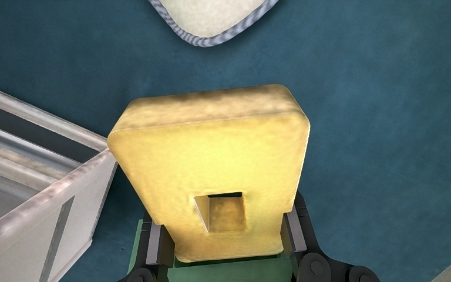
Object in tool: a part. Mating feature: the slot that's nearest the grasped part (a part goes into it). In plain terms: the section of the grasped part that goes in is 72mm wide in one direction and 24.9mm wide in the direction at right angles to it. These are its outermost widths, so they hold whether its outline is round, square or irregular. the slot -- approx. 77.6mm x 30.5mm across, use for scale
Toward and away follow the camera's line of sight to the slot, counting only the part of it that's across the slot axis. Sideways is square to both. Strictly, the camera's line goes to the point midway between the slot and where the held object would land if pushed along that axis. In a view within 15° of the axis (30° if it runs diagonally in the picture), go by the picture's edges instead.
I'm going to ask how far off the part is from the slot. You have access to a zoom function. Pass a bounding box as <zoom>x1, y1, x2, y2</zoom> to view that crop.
<zoom>120, 2, 400, 282</zoom>
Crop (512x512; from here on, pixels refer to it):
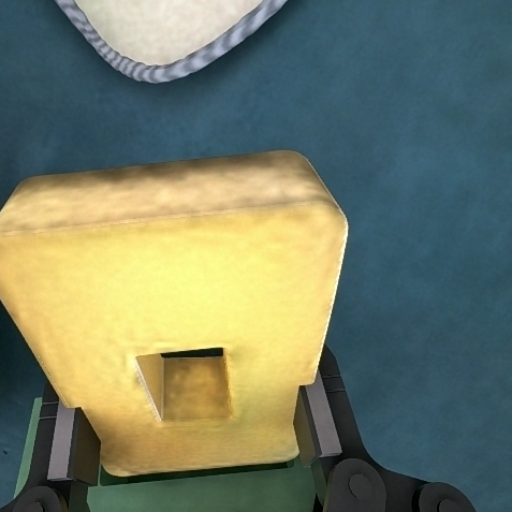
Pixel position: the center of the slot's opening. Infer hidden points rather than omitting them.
[192, 435]
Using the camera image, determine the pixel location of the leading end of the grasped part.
[201, 437]
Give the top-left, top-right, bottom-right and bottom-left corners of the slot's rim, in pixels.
[106, 407], [278, 387], [295, 467], [98, 486]
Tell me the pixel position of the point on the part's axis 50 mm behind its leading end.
[189, 366]
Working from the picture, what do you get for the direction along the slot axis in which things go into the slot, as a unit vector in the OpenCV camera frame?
[0.15, 0.63, 0.76]
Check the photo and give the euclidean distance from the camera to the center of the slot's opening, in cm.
17.0 cm
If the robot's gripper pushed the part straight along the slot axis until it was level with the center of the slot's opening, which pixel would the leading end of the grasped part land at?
[203, 440]
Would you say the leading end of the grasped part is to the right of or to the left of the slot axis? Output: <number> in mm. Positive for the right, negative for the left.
2.6
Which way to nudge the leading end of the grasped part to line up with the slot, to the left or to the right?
Left
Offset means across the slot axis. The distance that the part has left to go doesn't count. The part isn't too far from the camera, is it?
No, it isn't.
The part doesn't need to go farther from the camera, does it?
Yes, it does.
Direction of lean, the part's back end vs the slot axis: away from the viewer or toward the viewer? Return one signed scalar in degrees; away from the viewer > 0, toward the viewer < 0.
7
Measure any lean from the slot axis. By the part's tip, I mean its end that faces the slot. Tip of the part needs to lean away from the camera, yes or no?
Yes
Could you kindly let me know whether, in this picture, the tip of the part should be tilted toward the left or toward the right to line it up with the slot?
The tip should be tilted toward the right.
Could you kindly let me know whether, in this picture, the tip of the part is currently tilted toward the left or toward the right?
The tip is tilted toward the left.
